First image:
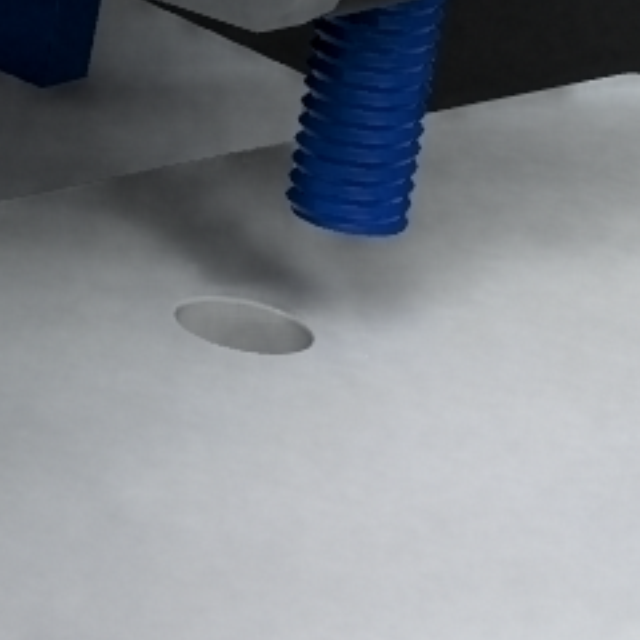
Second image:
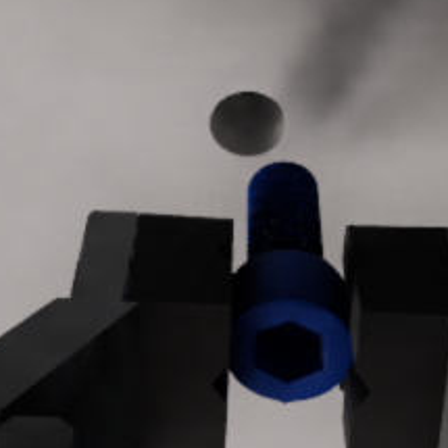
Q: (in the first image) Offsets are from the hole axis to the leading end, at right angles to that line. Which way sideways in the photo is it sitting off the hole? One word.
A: right

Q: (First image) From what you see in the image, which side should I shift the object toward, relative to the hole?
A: The left

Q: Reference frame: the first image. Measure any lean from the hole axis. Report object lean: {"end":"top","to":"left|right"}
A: {"end":"top","to":"left"}

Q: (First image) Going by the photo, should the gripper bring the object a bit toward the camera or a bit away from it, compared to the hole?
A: A bit toward the camera, 1.5 mm.

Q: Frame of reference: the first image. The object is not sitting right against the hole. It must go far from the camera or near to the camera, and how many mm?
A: Near to the camera, by 1.5 mm.

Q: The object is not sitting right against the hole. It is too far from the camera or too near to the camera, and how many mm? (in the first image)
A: Too far from the camera, by 1.5 mm.
